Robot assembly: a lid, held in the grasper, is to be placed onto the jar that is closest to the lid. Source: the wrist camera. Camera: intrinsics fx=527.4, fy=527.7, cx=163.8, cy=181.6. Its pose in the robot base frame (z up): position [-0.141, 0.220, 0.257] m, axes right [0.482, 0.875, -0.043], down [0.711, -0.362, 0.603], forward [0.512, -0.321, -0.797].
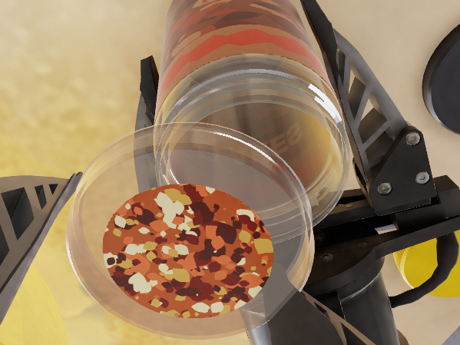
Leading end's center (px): (189, 228)
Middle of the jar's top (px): (252, 180)
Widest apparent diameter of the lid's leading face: 240 px
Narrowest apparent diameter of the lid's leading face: 193 px
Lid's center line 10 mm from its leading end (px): (187, 251)
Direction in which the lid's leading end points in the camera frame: [0.11, -0.52, 0.85]
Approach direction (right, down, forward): [0.04, -0.60, 0.80]
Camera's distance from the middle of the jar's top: 16.5 cm
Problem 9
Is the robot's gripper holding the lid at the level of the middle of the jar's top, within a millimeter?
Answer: No
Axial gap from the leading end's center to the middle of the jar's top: 22 mm
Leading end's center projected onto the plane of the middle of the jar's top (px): (190, 181)
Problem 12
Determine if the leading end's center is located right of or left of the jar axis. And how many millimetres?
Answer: Left, 19 mm
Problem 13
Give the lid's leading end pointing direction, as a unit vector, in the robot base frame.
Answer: [0.12, 0.01, -0.99]
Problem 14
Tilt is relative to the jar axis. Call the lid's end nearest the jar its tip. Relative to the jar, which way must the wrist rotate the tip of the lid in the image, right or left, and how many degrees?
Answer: Left, 3 degrees
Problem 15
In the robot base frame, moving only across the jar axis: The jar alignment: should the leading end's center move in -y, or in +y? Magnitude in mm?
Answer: +y, 17 mm
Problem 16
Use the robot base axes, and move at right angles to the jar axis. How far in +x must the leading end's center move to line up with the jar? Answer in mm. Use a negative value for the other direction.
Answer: +9
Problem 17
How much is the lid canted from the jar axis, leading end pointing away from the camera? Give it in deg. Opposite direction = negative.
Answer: +6
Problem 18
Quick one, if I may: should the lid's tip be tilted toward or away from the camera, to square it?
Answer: Toward
